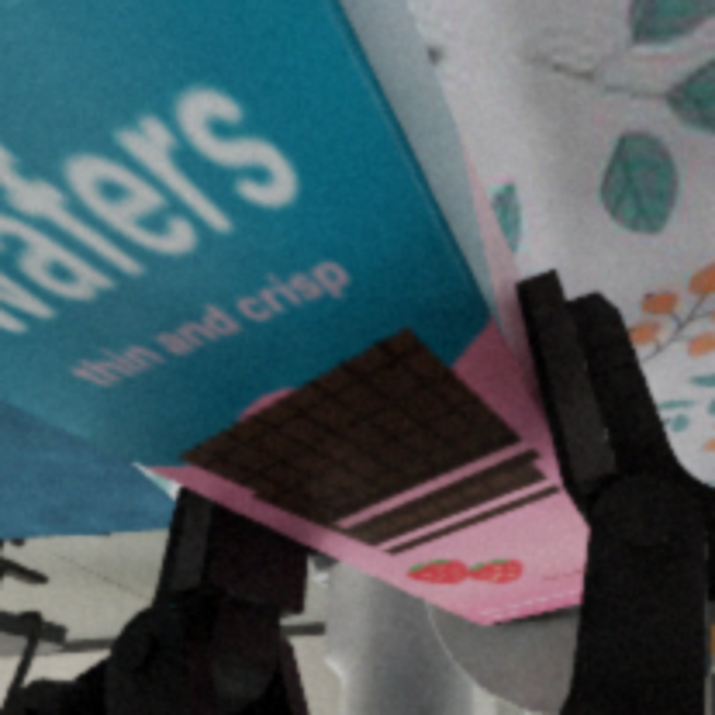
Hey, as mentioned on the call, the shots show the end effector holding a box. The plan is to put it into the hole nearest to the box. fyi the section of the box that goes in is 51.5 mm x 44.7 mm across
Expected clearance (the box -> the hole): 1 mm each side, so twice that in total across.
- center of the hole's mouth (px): [558, 553]
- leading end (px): [547, 537]
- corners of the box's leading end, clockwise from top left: [466, 494], [607, 454], [646, 589], [483, 626]
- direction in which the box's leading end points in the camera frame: [0.34, 0.51, 0.79]
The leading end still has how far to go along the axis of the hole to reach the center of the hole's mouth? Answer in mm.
Hard to tell from this far: about 25 to 48 mm. A closer look would settle it.
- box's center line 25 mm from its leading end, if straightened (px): [539, 510]
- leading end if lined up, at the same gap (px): [549, 520]
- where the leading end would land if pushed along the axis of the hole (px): [557, 568]
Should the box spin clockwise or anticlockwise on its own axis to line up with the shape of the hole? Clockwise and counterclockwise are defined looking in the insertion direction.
clockwise
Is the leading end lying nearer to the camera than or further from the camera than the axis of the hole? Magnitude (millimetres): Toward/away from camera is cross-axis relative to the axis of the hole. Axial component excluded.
nearer, 5 mm
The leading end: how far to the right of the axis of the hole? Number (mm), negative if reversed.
-2
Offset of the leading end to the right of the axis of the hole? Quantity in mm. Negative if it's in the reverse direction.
-2
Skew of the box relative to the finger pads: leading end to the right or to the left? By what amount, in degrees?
0°
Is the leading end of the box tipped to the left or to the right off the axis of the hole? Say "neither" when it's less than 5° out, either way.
right
